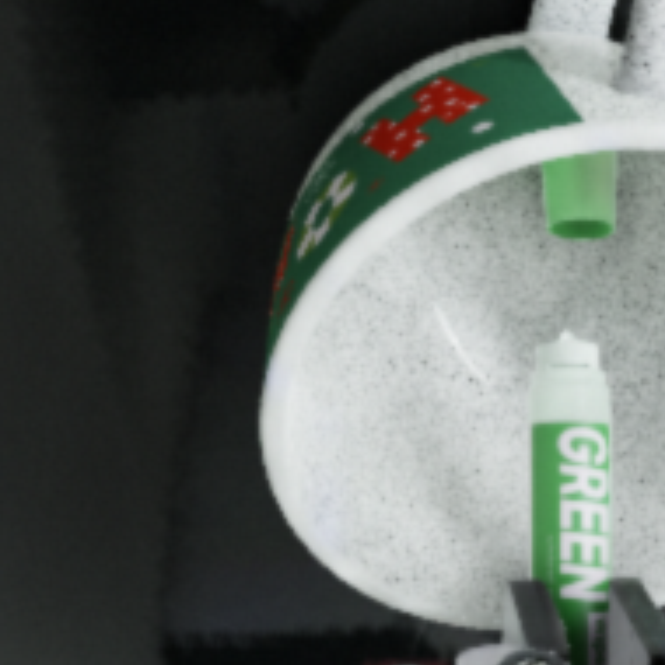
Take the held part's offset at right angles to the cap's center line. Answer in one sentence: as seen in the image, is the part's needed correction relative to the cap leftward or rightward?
Its needed correction is rightward.
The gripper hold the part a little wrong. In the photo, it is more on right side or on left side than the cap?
Left side
